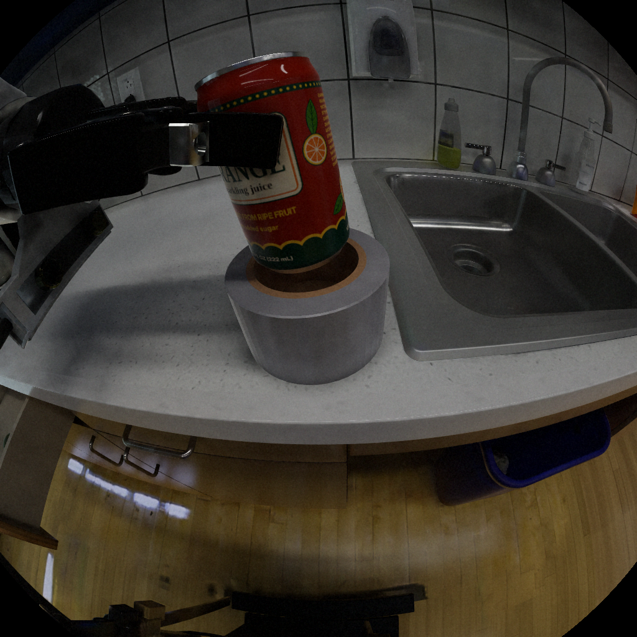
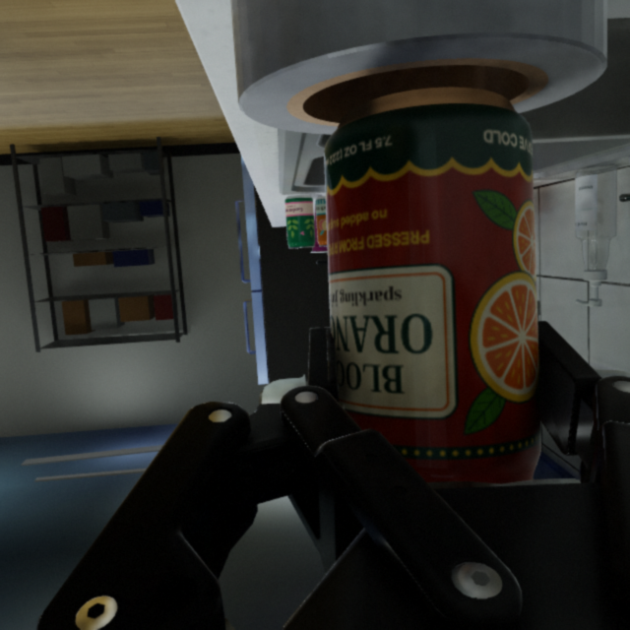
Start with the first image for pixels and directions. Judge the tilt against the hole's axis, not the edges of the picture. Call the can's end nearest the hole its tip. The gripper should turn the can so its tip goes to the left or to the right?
So the tip goes to the left.
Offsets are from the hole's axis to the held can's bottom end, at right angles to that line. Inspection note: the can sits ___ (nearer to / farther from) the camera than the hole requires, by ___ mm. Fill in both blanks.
Farther from, 2.9 mm
